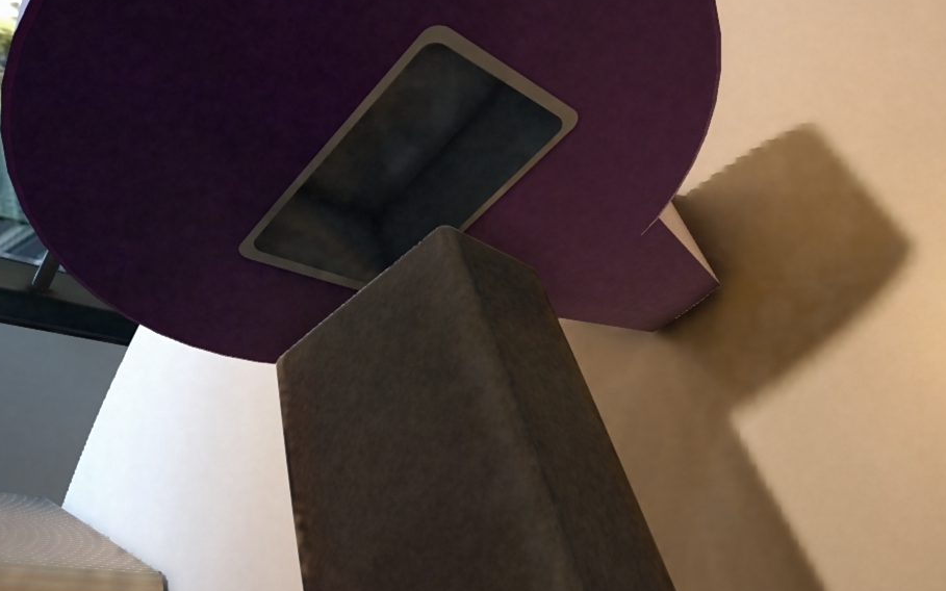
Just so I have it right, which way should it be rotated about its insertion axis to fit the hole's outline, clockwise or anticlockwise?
Anticlockwise
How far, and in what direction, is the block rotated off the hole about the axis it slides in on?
5 degrees clockwise
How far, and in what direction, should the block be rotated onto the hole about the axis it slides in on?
5 degrees counterclockwise
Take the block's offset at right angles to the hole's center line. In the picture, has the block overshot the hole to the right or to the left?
It has overshot to the left.
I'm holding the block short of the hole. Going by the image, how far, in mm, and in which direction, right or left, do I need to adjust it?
7 mm, right
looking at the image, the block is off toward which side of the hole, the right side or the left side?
the left side
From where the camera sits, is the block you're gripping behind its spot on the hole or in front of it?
Behind
